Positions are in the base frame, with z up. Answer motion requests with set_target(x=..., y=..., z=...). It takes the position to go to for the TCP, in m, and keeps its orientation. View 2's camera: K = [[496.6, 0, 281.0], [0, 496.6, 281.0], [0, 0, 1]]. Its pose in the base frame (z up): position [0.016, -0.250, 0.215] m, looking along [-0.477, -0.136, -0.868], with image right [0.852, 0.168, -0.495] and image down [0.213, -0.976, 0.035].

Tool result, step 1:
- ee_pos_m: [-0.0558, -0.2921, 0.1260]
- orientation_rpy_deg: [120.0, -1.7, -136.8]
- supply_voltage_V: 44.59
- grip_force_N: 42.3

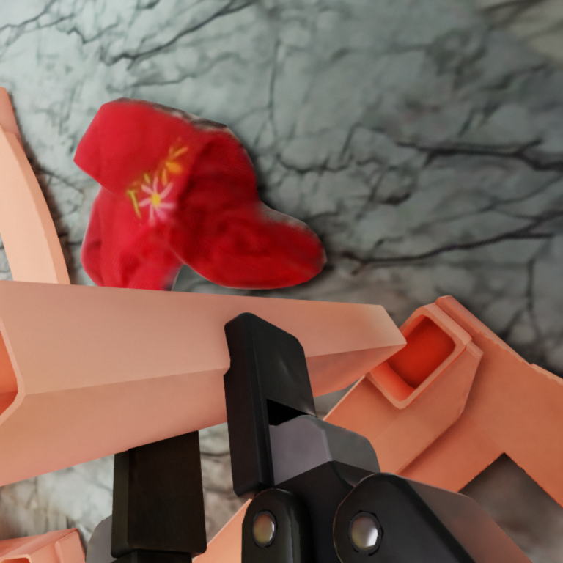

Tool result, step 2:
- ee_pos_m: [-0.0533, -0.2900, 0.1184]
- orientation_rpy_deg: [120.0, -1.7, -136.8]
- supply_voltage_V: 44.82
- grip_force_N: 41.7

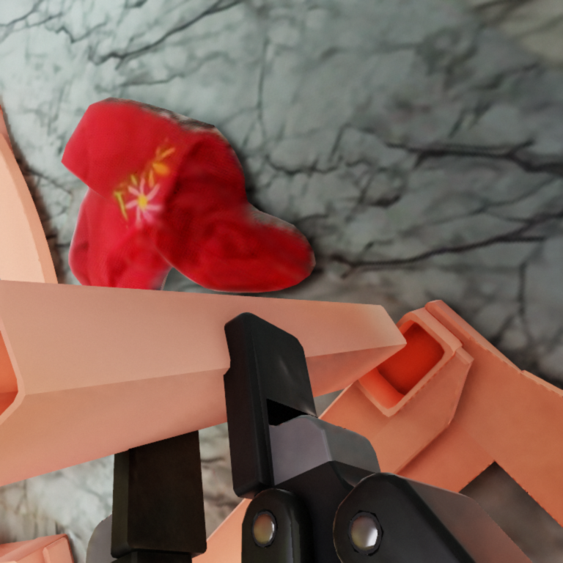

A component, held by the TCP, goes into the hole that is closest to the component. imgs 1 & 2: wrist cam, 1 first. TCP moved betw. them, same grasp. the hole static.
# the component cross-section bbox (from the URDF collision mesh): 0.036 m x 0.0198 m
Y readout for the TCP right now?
-0.2900 m
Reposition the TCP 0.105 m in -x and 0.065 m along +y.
set_target(x=-0.1583, y=-0.2250, z=0.1184)
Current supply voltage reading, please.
44.82 V
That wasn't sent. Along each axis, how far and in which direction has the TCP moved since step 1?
[0.0025, 0.0021, -0.0076]
